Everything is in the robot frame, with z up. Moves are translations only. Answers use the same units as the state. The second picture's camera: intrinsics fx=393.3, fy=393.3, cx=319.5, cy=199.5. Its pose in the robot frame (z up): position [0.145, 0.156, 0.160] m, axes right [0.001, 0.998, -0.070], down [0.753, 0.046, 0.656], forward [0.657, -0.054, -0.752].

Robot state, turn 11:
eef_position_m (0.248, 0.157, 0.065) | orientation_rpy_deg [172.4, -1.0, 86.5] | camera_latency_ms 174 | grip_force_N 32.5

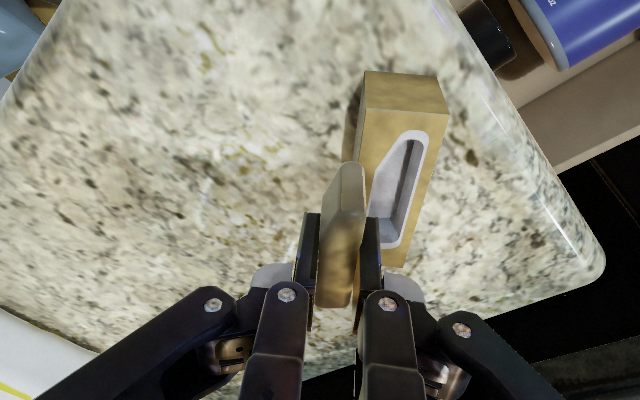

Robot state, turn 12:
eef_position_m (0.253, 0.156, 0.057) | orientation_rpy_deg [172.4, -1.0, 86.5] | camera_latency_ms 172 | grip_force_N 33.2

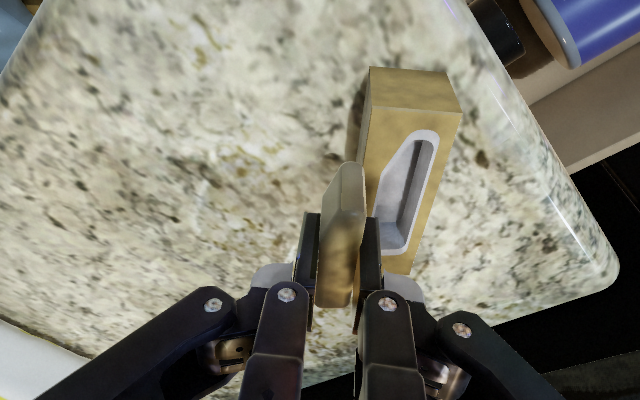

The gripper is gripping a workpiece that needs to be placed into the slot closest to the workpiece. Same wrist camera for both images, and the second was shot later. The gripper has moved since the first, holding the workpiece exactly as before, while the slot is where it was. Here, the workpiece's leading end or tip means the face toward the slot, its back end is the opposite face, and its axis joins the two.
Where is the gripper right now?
(0.253, 0.156, 0.057)
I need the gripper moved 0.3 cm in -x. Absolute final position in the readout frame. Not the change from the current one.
(0.250, 0.156, 0.057)
